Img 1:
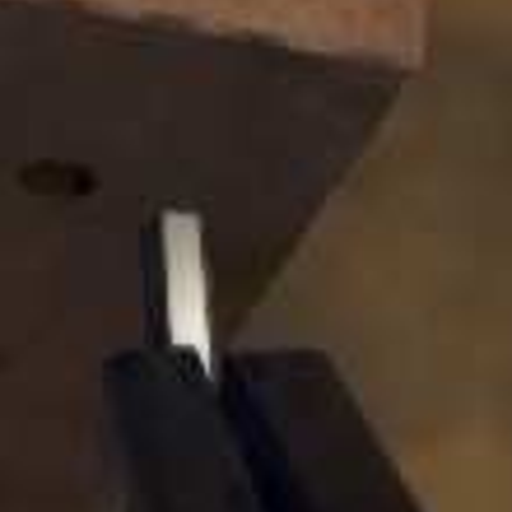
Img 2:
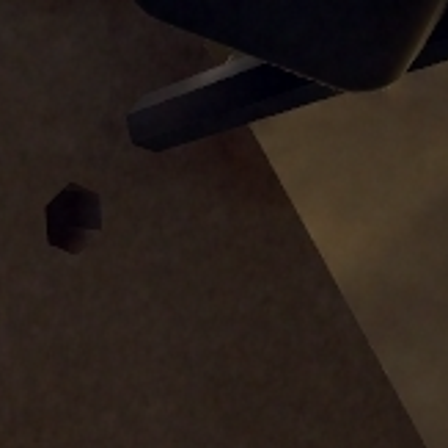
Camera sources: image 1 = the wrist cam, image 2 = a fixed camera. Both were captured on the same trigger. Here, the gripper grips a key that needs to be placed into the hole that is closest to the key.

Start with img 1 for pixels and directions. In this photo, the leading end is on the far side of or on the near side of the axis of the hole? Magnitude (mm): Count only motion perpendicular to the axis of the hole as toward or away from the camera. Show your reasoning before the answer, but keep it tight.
Img 1: leading end at (173, 228), hole at (57, 179)
Img 2: leading end at (148, 124), hole at (73, 219)
Let g be the gap along the axis, d the offset away from img 1's camera, and s the offset to the right in img 1
s ≈ 9.5 mm
In img 1 it looks 2.6 mm out along the axis: 0.9 g + 0.44 d - 0.01 s = 2.6
In img 2 it looks -9.6 mm across the axis (down is positive): 0.52 d - 0.85 s = -9.6
Solving: g = 4.4 mm, d = -2.9 mm
=> Near side, 2.9 mm

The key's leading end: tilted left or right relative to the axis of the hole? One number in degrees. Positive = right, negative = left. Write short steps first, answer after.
Leading end at (173, 228)
10 mm back along its center line: (181, 334)
If it were straight, that would be at (160, 346)
The difference has a component of 18.1 px right
At about 13.39 px/mm, that's 18.1 / 13.39 = 1.4 mm
Its tail end leans asin(1.4 / 10) = 8° that way, so its leading end points left
=> -8

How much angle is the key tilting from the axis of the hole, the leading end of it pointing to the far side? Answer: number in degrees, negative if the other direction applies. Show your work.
If it were straight, the key would be seen about 65° from end-on
It's seen about 53° from end-on
Its tail end leans 65 - 53 = 12° to the near side, so its leading end points to the far side
=> +12
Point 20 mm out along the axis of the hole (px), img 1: (26, 411)
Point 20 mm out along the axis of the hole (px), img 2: (212, 243)
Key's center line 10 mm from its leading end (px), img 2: (215, 101)
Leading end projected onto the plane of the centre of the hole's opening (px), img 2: (119, 122)
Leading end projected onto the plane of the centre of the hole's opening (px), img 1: (179, 177)
